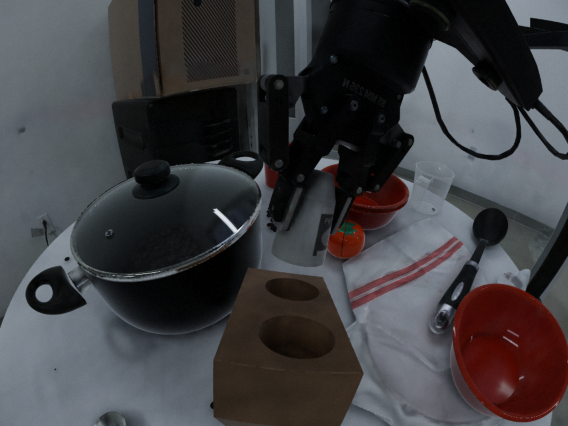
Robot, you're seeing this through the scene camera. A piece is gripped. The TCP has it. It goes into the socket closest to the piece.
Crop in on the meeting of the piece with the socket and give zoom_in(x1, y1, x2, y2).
zoom_in(200, 150, 390, 340)
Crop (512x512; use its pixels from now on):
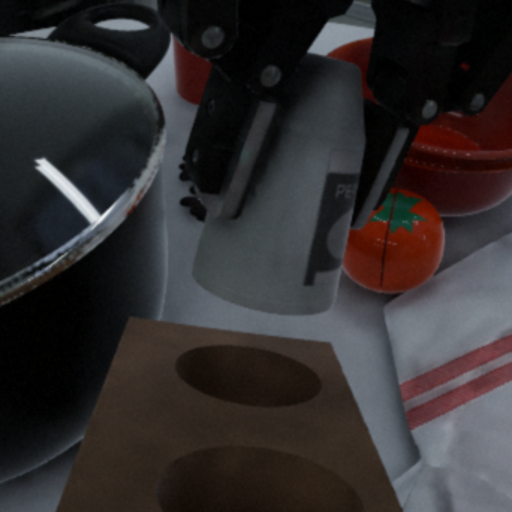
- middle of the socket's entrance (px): (248, 373)
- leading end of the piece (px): (263, 285)
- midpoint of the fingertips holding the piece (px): (275, 213)
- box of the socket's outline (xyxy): [175, 345, 321, 407]
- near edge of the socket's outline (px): (243, 404)
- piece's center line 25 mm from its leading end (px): (281, 207)
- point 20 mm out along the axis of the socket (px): (258, 314)
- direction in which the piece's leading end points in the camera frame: [-0.20, 0.96, 0.17]
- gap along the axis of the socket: 29.4 mm
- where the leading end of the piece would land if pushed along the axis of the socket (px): (248, 373)
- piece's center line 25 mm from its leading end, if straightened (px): (276, 205)
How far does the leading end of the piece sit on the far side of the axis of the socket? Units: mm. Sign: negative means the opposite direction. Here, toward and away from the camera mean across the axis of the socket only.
0.1
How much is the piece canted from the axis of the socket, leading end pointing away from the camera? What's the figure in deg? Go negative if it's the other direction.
2.9
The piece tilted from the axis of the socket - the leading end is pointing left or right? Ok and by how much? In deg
3.8° left
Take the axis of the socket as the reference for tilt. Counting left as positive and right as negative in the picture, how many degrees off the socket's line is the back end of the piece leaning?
-3.8°
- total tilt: 4.8°
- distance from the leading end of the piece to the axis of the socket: 0.1 mm
